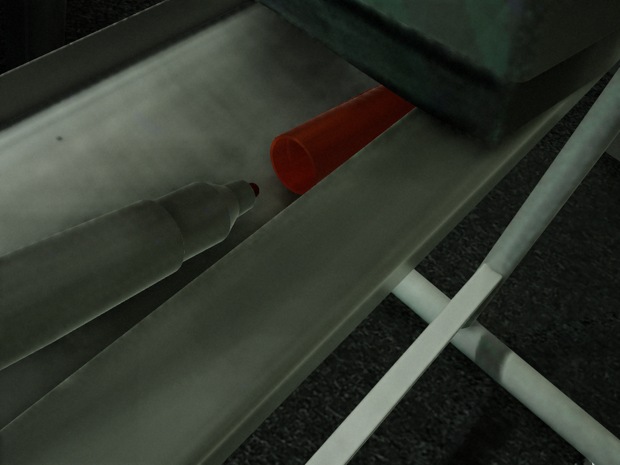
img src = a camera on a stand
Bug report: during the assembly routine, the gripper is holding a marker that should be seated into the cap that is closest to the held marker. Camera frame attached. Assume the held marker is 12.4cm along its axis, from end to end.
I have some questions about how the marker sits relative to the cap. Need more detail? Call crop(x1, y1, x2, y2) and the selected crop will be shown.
crop(130, 60, 390, 320)
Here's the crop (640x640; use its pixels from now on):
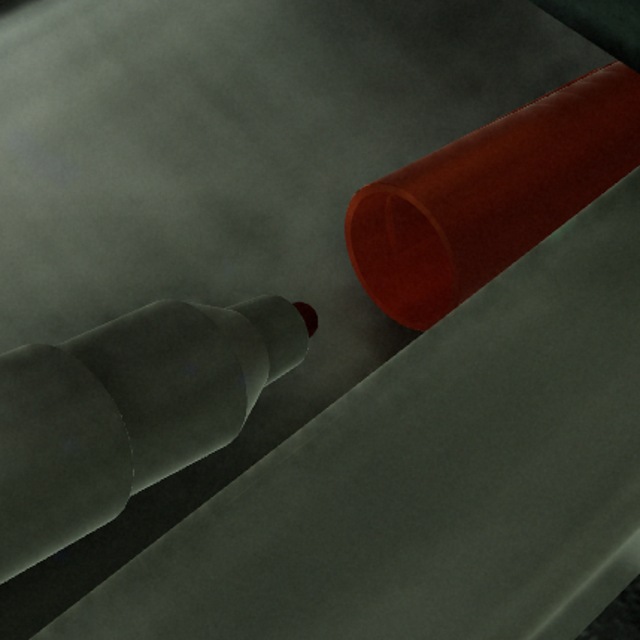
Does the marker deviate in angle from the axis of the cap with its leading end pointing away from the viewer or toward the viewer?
away
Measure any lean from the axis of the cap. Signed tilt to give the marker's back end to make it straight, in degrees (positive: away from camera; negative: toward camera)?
+7.9°
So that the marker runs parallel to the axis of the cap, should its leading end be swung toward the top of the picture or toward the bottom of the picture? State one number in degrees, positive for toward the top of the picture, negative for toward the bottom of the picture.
2.3
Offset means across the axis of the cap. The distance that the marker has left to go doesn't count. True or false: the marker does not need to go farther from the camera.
False
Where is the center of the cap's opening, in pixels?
(400, 258)
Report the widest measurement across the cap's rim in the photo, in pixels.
141
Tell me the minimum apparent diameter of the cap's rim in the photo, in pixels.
86
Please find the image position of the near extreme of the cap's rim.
(440, 236)
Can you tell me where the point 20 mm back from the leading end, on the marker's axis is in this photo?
(154, 390)
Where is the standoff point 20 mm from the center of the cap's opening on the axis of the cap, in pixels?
(252, 339)
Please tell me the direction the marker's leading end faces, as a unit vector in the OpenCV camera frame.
[0.61, -0.36, 0.70]
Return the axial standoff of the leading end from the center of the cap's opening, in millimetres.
16.5
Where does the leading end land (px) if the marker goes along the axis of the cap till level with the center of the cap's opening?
(432, 248)
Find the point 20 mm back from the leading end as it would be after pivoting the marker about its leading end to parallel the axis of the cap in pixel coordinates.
(143, 407)
